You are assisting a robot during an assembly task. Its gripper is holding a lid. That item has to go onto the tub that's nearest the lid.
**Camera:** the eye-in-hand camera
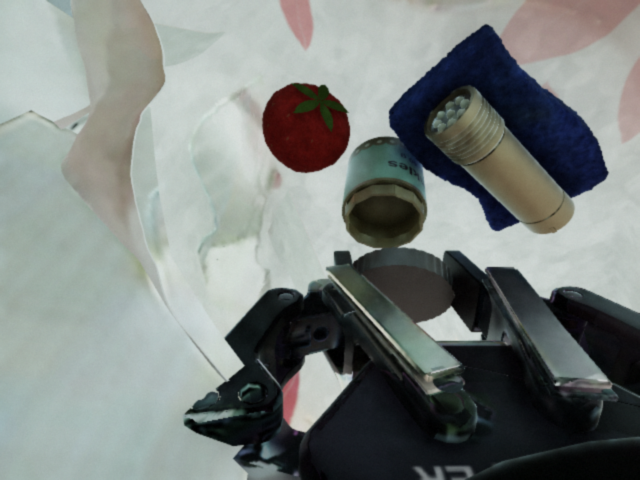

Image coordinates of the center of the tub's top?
[383, 223]

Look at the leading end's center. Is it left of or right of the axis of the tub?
right

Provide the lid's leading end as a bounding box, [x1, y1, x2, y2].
[346, 246, 452, 307]

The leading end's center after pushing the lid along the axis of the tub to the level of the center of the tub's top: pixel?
[396, 227]

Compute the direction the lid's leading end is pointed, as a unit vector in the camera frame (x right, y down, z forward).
[0.14, -0.74, 0.66]

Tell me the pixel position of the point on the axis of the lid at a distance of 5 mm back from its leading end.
[398, 289]

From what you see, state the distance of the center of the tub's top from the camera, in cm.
19.0 cm

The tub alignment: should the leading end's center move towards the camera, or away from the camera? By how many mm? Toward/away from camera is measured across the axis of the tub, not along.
3.5 mm towards

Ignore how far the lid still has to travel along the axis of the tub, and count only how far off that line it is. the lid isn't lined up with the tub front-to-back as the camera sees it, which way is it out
back, away from the camera

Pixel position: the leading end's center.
[397, 280]
